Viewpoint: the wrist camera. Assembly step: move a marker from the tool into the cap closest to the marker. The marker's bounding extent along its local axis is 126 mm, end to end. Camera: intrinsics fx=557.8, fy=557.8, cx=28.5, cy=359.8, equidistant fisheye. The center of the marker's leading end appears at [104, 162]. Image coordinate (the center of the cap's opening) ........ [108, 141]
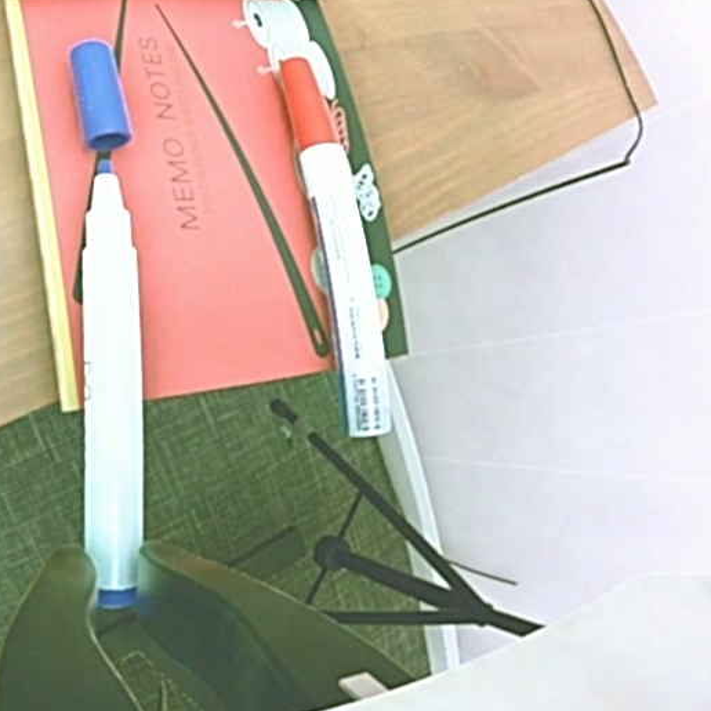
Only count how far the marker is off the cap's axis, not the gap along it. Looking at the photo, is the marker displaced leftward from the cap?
Yes
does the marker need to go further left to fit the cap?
no
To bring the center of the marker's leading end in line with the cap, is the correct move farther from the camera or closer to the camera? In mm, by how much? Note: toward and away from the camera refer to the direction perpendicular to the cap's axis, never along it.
Farther, 2 mm
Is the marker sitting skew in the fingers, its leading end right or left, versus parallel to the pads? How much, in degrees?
0°
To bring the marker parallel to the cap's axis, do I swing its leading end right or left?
Left
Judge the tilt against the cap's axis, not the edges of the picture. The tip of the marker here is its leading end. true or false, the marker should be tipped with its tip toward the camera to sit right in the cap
true
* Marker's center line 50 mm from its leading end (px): [111, 324]
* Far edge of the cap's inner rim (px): [109, 149]
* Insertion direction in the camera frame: [-0.13, -0.99, 0.06]
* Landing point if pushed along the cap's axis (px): [100, 140]
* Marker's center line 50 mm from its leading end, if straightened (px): [131, 326]
